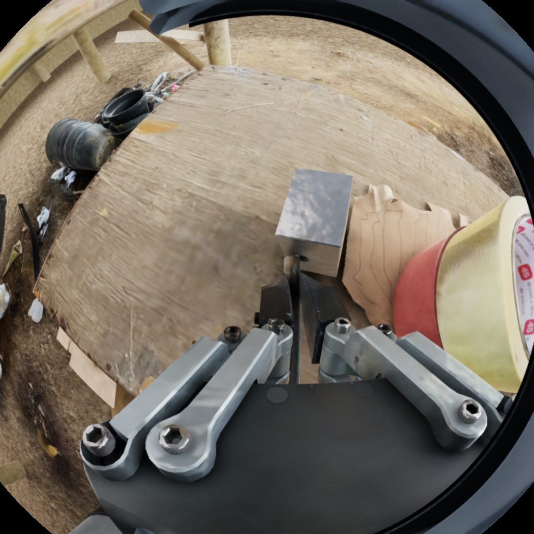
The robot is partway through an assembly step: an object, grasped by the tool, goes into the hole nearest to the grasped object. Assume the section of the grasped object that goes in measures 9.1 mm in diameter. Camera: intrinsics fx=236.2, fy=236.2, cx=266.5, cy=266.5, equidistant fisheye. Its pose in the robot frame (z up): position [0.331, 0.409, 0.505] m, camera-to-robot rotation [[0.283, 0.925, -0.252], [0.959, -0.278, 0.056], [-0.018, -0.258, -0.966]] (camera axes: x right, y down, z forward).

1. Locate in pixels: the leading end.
(291, 256)
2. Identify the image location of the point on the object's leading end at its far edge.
(291, 258)
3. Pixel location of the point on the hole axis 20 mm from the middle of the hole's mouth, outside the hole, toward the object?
(292, 291)
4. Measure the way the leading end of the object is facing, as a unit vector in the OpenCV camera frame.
[0.02, -0.97, 0.26]
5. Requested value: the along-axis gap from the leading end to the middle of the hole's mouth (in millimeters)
0.8
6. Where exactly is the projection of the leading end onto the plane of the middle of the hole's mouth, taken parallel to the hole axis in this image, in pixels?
(292, 255)
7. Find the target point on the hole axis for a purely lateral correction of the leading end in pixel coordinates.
(301, 259)
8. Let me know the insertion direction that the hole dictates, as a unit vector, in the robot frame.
[-0.84, 0.54, 0.00]
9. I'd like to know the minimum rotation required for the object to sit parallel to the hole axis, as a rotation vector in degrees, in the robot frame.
[0, 0, -15]
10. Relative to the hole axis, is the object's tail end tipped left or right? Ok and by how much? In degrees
15.5 degrees right
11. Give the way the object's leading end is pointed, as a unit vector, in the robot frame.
[-0.95, 0.30, 0.00]
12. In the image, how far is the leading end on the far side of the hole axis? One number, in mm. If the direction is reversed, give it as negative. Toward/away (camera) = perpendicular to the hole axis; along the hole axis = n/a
-1.1
